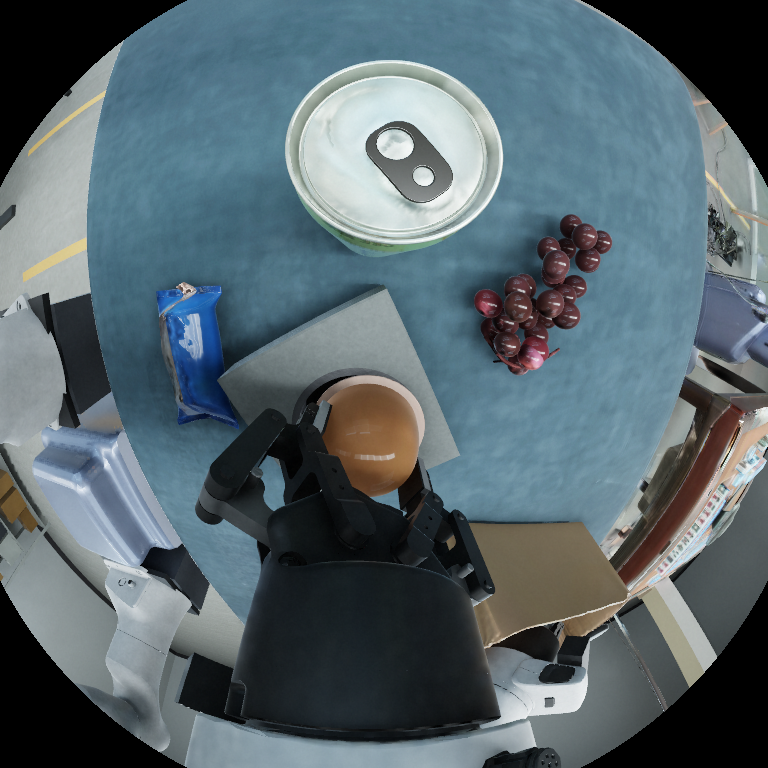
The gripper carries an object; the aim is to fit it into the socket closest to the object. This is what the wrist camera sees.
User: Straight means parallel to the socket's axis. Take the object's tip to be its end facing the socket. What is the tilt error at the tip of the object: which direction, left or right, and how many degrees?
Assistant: Right, 2°
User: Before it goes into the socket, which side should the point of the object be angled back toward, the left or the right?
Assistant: It should be angled back toward the left.
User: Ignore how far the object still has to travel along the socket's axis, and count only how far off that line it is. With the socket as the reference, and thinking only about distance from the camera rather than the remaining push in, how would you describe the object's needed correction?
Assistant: Further from the camera
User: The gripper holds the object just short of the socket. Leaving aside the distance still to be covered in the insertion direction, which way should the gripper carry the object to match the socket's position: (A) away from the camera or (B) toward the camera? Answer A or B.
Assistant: A
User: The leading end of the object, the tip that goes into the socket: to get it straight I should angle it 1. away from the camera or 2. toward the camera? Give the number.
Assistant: 2
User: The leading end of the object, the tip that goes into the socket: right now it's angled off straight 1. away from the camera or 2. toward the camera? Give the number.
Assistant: 1
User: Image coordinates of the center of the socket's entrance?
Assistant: (357, 430)
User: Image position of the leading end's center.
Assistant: (367, 428)
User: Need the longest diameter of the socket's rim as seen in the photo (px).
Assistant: 116 px
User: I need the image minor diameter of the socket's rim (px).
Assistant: 99 px
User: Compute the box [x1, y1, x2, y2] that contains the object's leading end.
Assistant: [311, 374, 424, 473]
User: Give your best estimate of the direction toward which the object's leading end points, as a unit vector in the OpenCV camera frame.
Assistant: [-0.04, -0.36, 0.93]
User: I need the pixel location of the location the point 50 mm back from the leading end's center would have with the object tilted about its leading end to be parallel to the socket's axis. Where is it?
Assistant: (369, 474)
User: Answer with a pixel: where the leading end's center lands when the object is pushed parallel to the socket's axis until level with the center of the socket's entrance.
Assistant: (367, 425)
